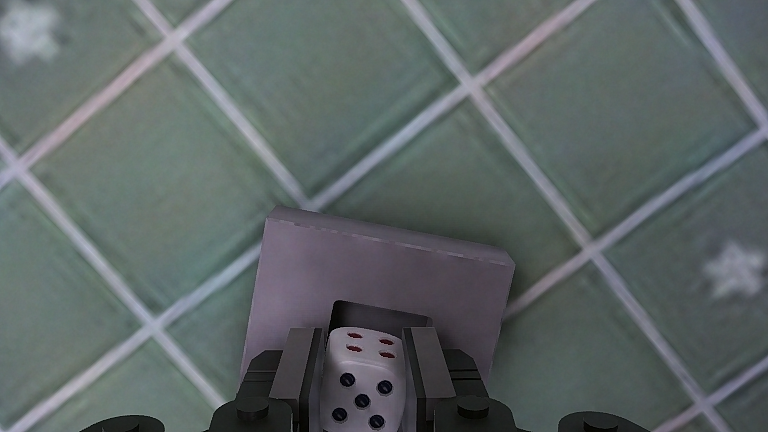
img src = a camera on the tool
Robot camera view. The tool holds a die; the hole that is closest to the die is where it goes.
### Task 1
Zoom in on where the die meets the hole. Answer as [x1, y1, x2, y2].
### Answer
[220, 202, 450, 432]
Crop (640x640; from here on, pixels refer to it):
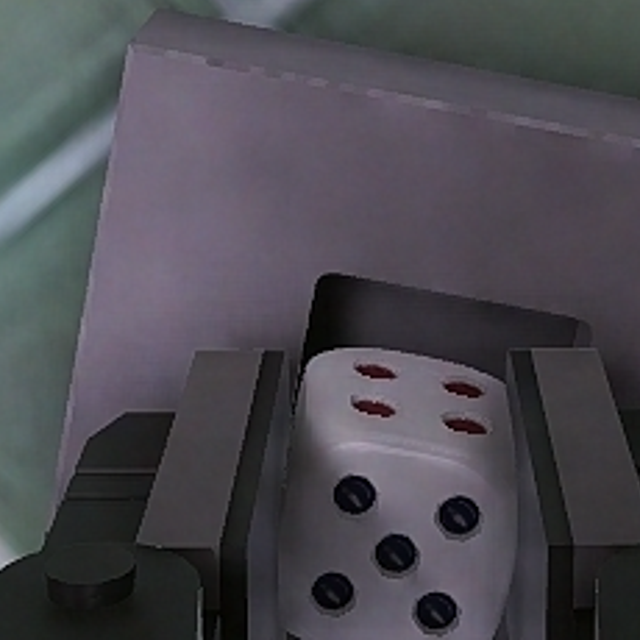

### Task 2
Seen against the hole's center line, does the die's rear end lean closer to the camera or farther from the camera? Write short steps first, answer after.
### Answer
Leading end at (397, 452)
10 mm back along its center line: (396, 508)
If it were straight, that would be at (393, 502)
The difference has a component of 6.0 px farther from the camera
At about 12.62 px/mm, that's 6.0 / 12.62 = 0.5 mm
Its rear end leans asin(0.5 / 10) = 3° that way, so its leading end points closer to the camera
Answer: Farther

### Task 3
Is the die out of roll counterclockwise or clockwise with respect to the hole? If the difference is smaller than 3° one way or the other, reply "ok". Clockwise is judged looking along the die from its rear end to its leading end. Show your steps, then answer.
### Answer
Across its leading end, its midline runs from (289, 431) to (504, 472)
Matched to the hole, that would run from (288, 433) to (504, 470)
So it's rolled about 1° clockwise
Answer: ok

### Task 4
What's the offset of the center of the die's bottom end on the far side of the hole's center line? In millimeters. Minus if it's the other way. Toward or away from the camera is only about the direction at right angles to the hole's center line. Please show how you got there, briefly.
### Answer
Leading end at (397, 452), hole at (430, 427)
Gap along the axis ≈ 1.2 mm
Pushed straight in, it lands at (397, 446)
Its miss has a component of 20.4 px farther from the camera
Scale that way ≈ 11.87 px/mm
Offset = 20.4 / 11.87 = 1.7 mm
Answer: +1.7

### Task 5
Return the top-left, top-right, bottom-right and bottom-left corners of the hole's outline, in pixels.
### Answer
(317, 269), (596, 321), (539, 581), (267, 532)

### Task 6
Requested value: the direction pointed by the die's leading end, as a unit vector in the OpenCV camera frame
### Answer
[-0.02, -0.23, 0.97]

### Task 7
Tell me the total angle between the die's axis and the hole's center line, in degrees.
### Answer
3°
